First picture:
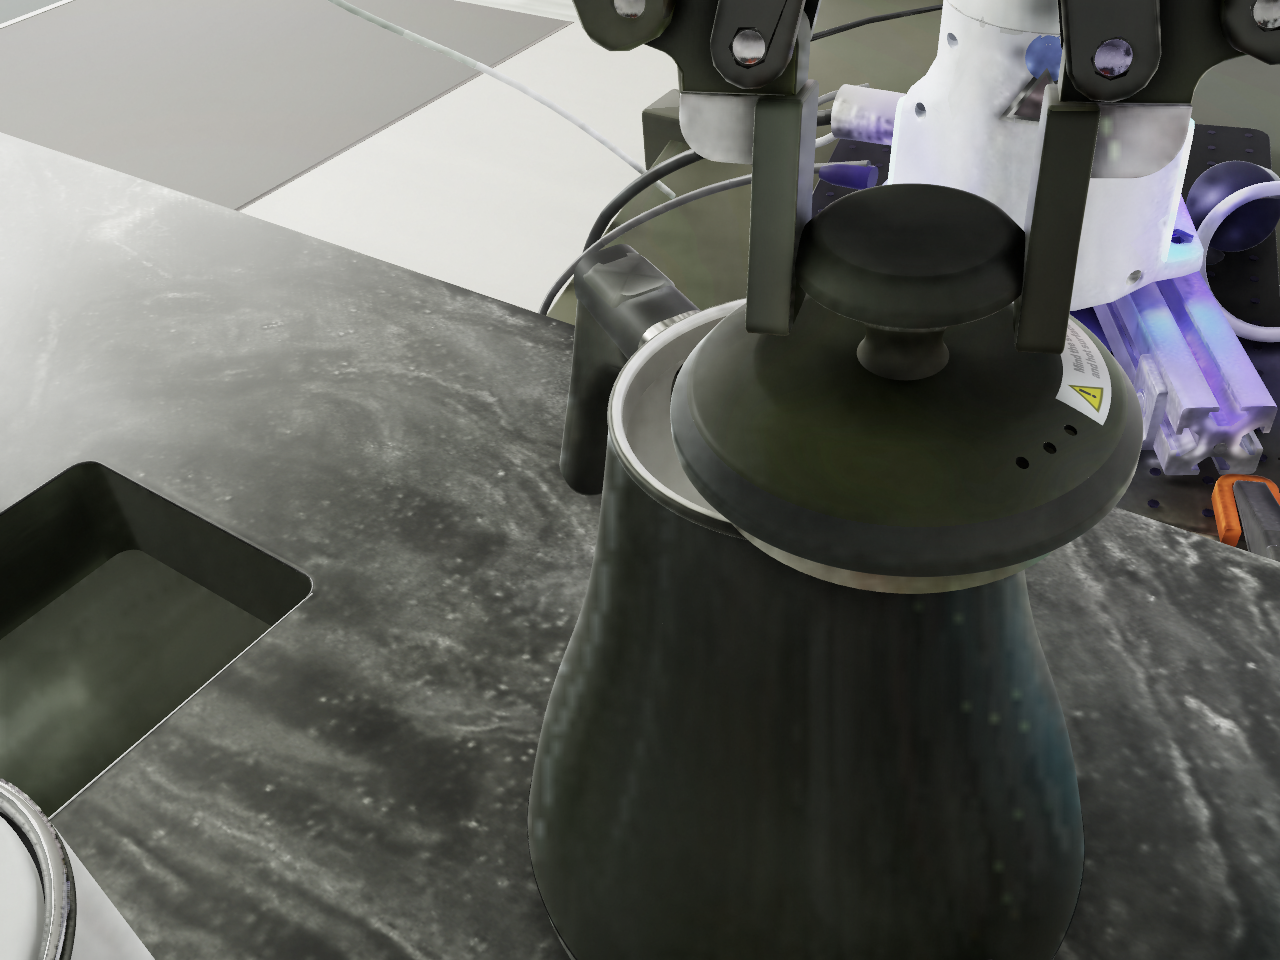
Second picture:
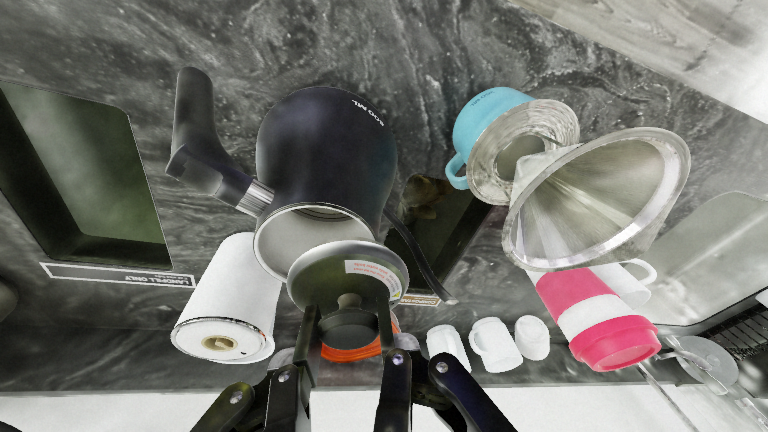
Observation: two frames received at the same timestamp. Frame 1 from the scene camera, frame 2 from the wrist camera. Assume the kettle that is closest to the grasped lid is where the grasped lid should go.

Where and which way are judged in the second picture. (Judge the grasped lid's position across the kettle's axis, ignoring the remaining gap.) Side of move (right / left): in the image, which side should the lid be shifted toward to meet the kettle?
Left
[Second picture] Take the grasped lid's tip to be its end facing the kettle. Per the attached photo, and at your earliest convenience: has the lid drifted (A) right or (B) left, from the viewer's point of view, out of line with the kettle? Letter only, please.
A
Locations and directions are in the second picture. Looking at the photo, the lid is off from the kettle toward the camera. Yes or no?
No
